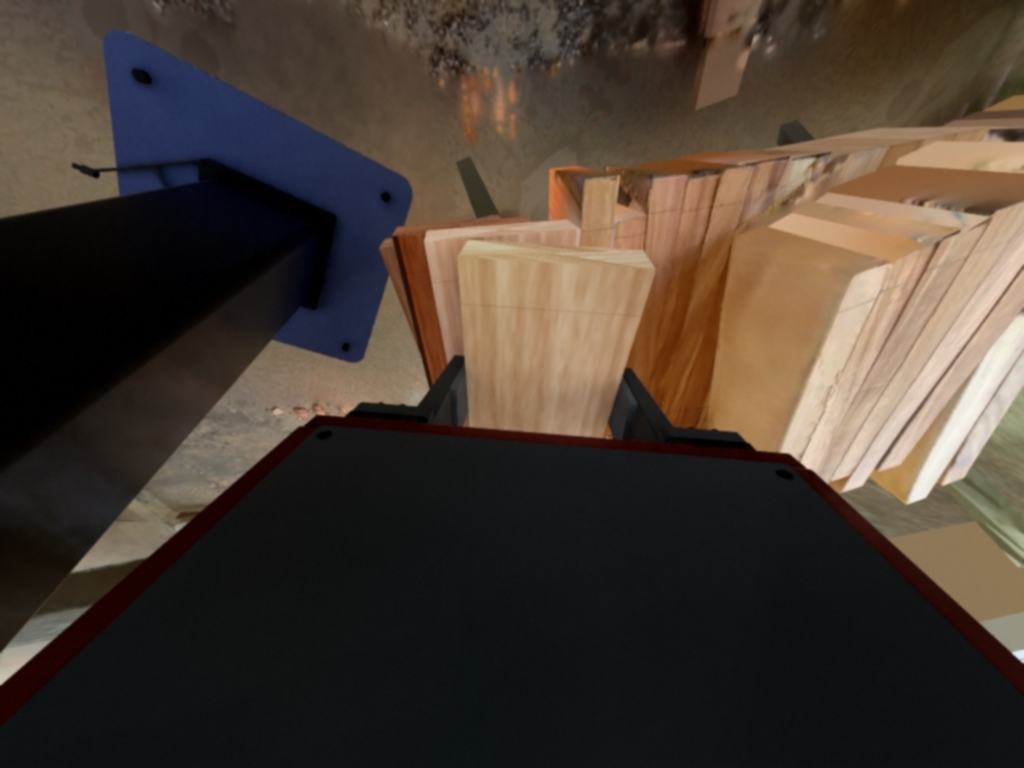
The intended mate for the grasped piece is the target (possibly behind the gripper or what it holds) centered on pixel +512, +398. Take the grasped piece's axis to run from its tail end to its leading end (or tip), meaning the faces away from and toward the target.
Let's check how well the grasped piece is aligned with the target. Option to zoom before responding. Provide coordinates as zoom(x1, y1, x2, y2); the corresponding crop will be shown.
zoom(280, 80, 880, 680)
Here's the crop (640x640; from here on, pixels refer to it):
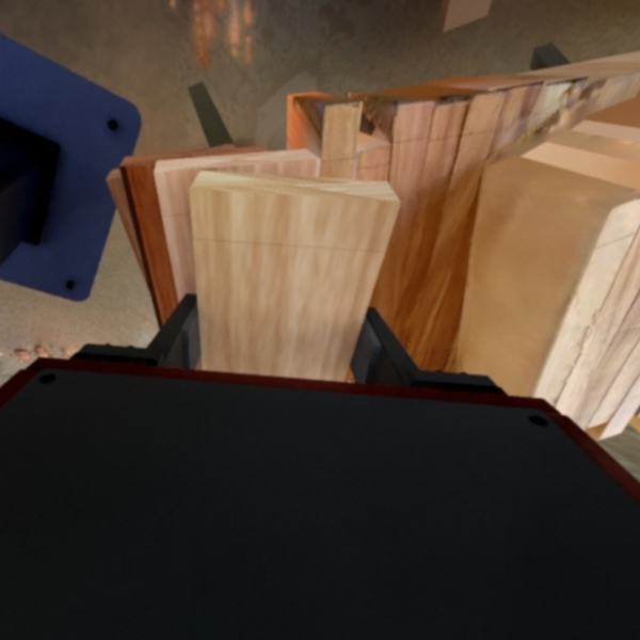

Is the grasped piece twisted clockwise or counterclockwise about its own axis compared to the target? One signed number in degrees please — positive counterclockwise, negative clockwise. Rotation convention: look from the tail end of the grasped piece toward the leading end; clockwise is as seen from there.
-4

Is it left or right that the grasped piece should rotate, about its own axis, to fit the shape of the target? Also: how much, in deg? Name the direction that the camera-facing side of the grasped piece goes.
4° left

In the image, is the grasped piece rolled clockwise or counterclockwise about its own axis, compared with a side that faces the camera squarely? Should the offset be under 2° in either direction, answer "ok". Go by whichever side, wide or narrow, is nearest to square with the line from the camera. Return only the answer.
Clockwise

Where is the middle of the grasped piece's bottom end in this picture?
[272, 353]

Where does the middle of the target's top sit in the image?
[248, 339]

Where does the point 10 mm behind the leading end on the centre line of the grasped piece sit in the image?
[272, 365]

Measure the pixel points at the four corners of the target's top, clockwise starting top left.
[152, 172], [321, 158], [300, 430], [205, 444]

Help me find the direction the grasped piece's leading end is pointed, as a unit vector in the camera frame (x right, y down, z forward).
[0.08, -0.64, 0.77]

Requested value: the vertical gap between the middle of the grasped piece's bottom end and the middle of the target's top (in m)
0.0152

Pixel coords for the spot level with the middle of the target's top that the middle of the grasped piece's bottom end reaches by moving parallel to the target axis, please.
[267, 336]
